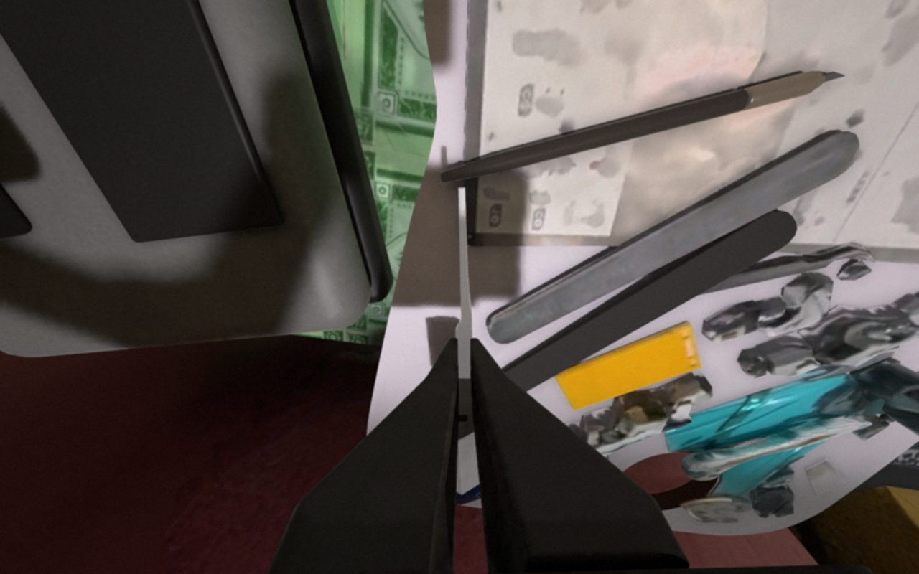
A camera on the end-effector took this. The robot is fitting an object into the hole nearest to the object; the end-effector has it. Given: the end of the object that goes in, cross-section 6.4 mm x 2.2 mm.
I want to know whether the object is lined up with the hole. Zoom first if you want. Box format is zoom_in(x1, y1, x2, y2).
zoom_in(410, 310, 550, 450)
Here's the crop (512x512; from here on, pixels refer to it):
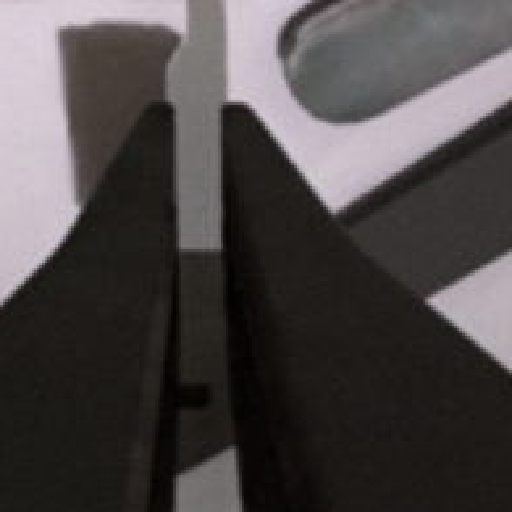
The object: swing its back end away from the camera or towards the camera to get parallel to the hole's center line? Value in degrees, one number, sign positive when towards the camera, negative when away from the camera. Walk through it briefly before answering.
If it were straight, the object would be seen about 46° from end-on
It's seen about 55° from end-on
Its back end leans 55 - 46 = 9° away from the camera, so its leading end points towards the camera
Final answer: 9
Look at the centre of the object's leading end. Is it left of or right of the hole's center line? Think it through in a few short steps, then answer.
Leading end at (200, 247), hole at (178, 396)
Gap along the axis ≈ 22.7 mm
Pushed straight in, it lands at (207, 394)
Its miss has a component of 28.9 px right
Scale that way ≈ 8.52 px/mm
Offset = 28.9 / 8.52 = 3.4 mm
Final answer: Right
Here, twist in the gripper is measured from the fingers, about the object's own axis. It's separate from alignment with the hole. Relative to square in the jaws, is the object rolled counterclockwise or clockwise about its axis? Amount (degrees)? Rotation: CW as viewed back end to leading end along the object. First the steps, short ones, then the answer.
Across its leading end, its midline runs from (171, 248) to (228, 247)
Square in the fingers, that would run from (171, 248) to (228, 246)
So it's rolled about 2° clockwise
Final answer: 2° clockwise
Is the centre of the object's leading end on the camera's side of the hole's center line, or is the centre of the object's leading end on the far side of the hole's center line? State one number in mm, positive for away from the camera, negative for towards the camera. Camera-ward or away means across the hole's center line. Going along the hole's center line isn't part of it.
0.1
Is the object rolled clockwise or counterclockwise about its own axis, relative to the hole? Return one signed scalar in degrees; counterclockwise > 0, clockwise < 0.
0
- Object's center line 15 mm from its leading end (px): (196, 123)
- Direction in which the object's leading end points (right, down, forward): [0.03, 0.95, 0.30]
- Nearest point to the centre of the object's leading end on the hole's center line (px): (168, 250)
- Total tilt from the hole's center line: 8°
